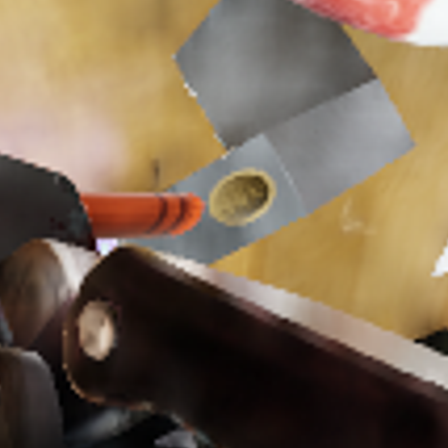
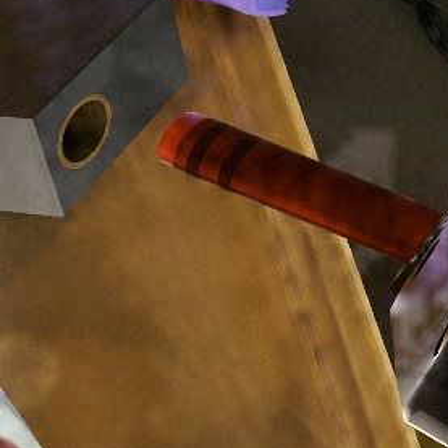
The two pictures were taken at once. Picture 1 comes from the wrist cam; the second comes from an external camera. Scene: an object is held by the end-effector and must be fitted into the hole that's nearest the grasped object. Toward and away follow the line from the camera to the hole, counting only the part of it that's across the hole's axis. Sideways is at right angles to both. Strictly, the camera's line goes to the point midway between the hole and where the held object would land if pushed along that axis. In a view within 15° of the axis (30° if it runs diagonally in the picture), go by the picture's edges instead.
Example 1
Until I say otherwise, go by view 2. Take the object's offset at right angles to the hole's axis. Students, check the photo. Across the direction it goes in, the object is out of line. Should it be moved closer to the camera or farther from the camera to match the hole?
Closer
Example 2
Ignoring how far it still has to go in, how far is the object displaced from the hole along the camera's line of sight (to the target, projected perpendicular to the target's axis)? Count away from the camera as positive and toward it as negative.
+5.5 mm
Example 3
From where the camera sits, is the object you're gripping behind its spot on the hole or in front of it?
Behind
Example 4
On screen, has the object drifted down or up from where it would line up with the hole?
Up
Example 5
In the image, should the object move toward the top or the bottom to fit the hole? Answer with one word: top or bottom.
bottom
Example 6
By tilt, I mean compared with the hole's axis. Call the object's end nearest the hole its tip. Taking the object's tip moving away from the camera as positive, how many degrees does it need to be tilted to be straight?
4°
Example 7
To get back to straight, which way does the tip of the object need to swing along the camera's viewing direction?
Away from the camera
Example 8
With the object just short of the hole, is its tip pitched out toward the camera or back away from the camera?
Out toward the camera
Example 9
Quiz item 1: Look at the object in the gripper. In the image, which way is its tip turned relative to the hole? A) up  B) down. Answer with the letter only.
A
